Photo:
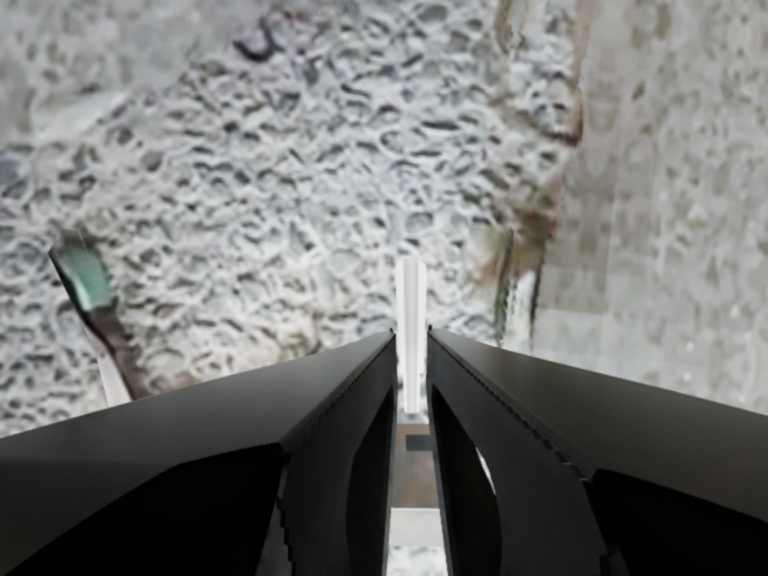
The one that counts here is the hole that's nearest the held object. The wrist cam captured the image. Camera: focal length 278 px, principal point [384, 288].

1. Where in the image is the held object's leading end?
[411, 409]
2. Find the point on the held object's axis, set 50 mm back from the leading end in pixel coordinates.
[411, 311]
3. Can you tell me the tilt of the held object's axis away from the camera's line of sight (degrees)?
29°
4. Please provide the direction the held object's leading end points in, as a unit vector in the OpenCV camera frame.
[0.06, 0.80, 0.60]
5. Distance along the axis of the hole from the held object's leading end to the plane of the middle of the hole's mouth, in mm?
18.7 mm
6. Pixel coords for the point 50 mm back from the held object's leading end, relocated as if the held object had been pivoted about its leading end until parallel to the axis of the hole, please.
[409, 305]
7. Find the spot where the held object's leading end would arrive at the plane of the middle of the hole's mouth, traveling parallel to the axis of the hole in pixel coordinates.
[412, 435]
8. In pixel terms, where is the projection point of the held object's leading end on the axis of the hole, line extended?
[420, 416]
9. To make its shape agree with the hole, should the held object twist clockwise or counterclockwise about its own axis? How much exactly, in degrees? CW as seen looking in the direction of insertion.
0°
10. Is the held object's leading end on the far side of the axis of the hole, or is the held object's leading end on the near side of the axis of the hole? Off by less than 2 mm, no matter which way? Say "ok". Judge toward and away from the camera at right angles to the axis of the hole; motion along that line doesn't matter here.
Far side
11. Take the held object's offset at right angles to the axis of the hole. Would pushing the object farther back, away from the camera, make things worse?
Yes
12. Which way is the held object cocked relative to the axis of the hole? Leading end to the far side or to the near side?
Far side
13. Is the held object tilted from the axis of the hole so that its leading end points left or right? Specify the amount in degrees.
0°
